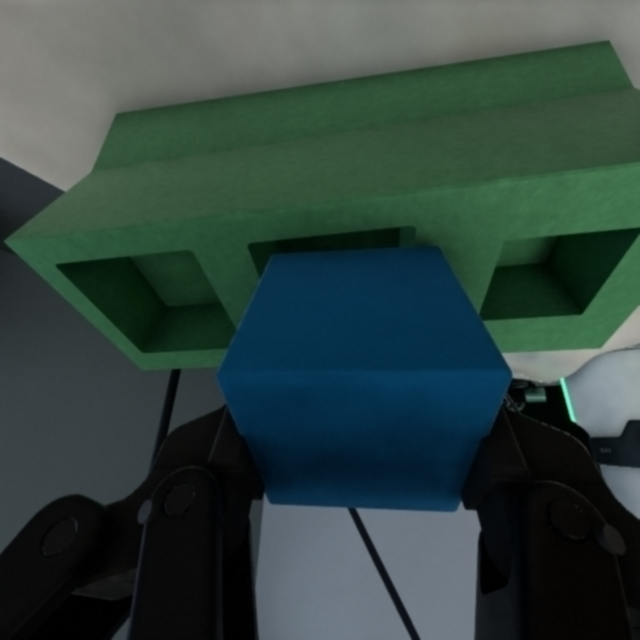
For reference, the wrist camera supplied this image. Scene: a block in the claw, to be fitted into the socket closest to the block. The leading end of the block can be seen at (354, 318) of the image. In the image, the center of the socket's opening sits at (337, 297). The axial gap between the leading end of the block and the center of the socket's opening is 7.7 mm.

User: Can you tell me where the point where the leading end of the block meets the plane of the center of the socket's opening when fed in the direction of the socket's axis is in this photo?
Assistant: (354, 301)

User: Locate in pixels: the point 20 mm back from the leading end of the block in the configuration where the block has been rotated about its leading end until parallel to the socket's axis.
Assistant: (356, 368)

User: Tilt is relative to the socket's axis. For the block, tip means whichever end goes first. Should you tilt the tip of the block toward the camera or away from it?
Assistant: toward

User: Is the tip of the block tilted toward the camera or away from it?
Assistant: away

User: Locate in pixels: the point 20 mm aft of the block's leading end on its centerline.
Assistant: (355, 359)

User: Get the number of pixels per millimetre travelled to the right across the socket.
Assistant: 2.9

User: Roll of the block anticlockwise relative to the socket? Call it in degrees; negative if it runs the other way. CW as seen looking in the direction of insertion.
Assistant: -3

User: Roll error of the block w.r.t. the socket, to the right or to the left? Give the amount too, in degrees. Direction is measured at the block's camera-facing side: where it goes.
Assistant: 3 deg right

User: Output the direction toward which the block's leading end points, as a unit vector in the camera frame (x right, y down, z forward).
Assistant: [0.07, -0.60, 0.80]

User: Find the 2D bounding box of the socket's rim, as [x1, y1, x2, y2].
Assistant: [246, 225, 416, 345]

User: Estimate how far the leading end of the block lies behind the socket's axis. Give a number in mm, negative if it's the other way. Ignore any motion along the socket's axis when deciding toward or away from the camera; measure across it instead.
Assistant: 2.2

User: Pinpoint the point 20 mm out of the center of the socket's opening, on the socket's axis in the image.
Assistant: (337, 343)

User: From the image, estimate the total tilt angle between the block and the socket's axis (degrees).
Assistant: 12
